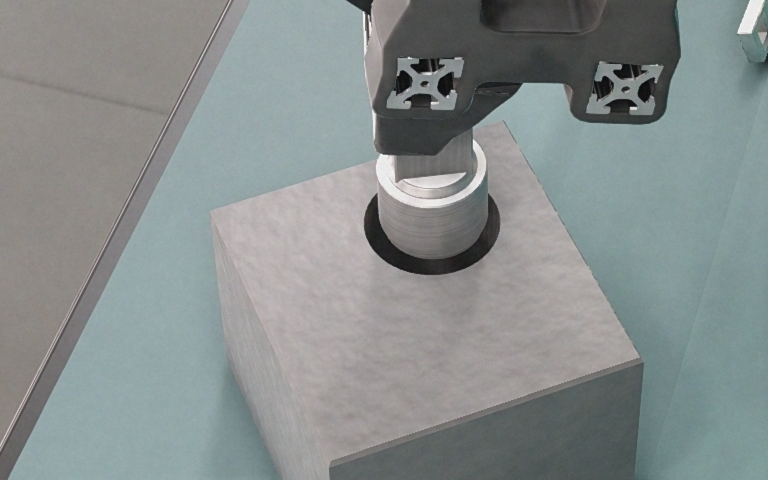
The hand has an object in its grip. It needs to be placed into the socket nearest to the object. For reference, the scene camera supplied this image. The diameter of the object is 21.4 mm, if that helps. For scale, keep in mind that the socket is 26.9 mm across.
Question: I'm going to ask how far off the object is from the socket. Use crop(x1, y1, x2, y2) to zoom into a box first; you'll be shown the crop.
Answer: crop(350, 140, 600, 390)
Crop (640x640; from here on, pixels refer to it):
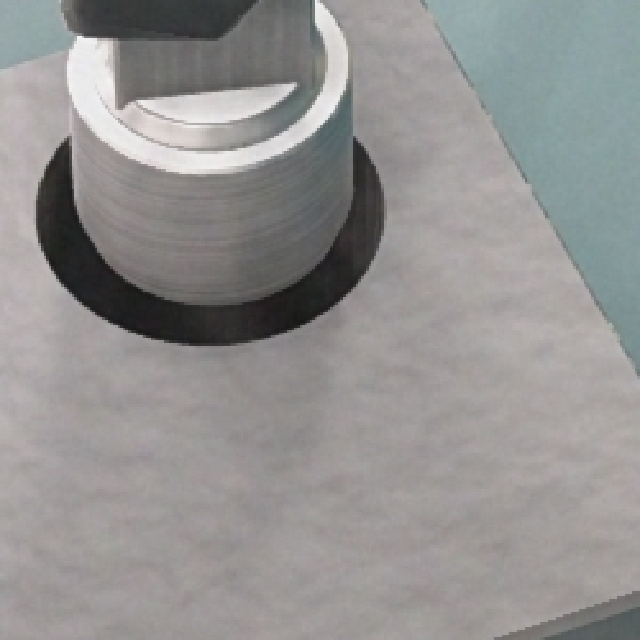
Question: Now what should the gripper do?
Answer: It's lined up and straight, so slide it straight in.
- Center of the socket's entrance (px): (210, 210)
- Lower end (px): (214, 210)
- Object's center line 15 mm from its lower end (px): (210, 79)
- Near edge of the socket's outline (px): (212, 346)
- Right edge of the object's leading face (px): (347, 207)
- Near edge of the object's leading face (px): (216, 312)
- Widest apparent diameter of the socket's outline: 351 px
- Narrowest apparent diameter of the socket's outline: 265 px
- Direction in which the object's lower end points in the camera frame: [0.04, 0.65, 0.76]
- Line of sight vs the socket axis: 40°
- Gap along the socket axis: 0.0003 m
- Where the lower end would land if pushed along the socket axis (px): (214, 213)
